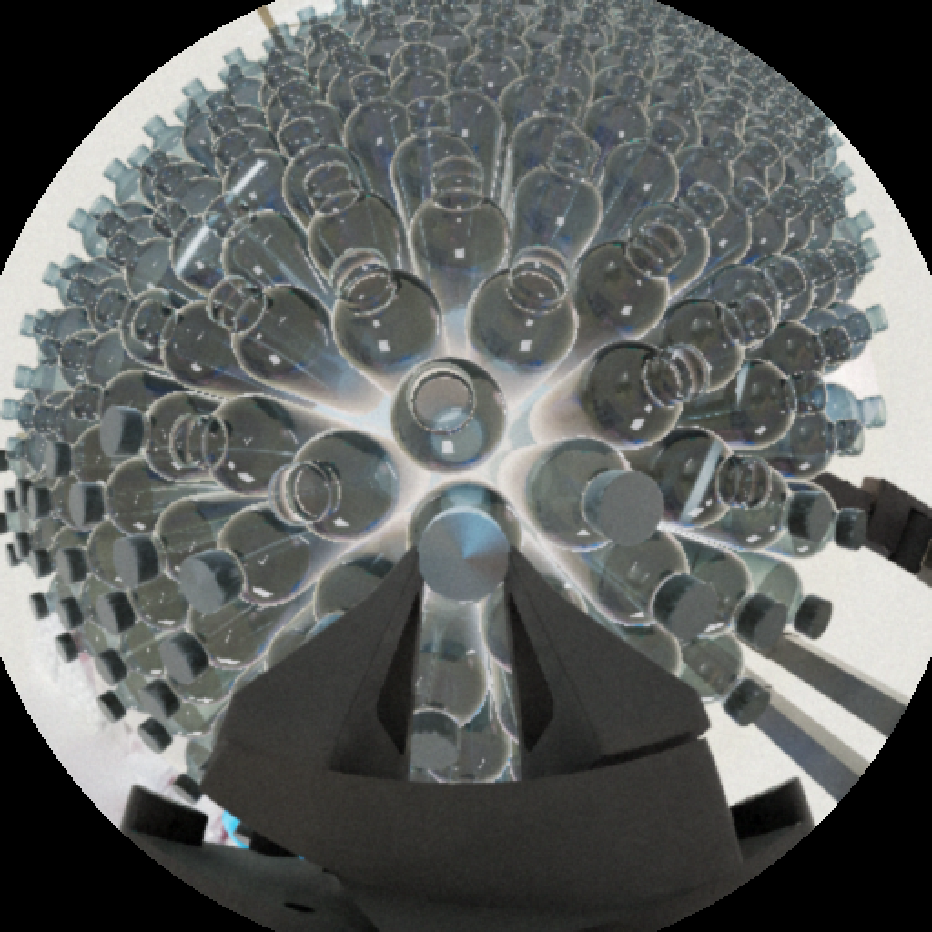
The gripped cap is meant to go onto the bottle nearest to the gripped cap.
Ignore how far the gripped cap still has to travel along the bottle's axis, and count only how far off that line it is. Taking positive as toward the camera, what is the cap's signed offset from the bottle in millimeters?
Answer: +11.7 mm
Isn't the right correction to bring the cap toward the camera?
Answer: No
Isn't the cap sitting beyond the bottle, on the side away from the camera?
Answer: No
